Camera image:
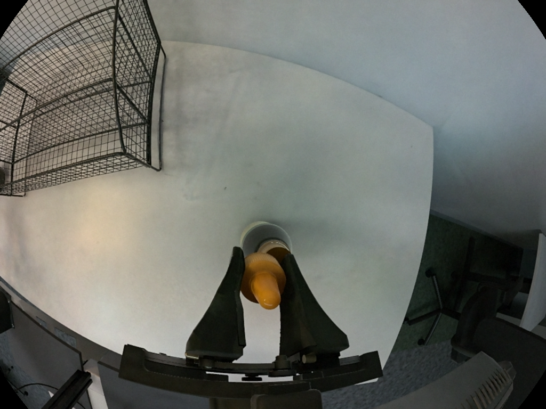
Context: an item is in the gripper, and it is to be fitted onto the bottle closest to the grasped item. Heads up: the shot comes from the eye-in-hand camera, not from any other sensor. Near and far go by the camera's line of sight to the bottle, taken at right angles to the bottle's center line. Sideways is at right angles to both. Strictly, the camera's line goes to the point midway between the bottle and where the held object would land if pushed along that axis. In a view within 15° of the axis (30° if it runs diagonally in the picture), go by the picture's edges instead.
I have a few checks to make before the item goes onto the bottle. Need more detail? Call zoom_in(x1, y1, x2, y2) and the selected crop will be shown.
zoom_in(180, 190, 320, 330)
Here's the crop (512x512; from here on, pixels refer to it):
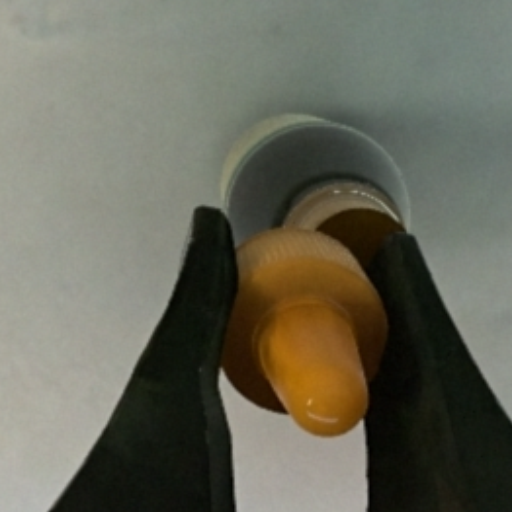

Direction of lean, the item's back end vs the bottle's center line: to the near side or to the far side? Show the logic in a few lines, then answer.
Leading end at (288, 303)
30 mm back along its center line: (314, 367)
If it were straight, that would be at (307, 353)
The difference has a component of 16.6 px to the far side
At about 5.92 px/mm, that's 16.6 / 5.92 = 2.8 mm
Its back end leans asin(2.8 / 30) = 5° that way, so its leading end points to the near side
So: Far side
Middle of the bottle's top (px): (359, 264)
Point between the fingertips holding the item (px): (297, 248)
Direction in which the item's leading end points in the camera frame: [-0.20, -0.04, 0.98]
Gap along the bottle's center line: 19.4 mm
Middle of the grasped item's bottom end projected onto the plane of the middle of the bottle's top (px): (279, 279)
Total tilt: 5°
